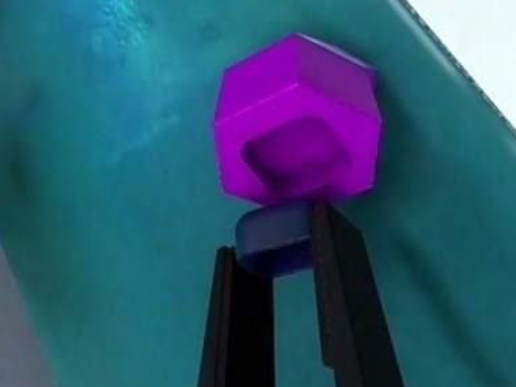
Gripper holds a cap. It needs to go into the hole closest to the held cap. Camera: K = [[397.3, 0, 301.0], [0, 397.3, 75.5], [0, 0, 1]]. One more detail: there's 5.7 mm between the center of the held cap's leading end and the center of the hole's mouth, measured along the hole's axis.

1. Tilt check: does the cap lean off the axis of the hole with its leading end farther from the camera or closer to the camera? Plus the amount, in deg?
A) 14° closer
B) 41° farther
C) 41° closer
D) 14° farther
A

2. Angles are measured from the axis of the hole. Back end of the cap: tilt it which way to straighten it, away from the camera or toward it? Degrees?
Toward the camera, 14°

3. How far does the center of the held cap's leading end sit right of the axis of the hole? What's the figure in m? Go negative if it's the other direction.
-0.005

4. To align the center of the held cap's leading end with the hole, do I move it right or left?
right

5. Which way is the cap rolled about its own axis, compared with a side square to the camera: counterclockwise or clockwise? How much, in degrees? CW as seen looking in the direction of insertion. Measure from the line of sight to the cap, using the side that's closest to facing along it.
counterclockwise, 12°

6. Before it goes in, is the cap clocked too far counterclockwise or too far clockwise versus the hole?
clockwise

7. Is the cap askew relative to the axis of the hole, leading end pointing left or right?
left

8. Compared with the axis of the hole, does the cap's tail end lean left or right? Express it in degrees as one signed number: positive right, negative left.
+8

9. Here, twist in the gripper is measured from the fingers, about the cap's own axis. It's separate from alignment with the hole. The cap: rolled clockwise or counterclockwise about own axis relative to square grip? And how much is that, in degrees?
clockwise, 19°

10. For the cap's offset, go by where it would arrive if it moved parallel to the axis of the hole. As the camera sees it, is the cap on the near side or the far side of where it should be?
the far side
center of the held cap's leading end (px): (284, 214)
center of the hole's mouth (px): (297, 159)
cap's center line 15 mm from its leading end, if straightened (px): (284, 253)
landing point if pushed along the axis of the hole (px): (283, 201)
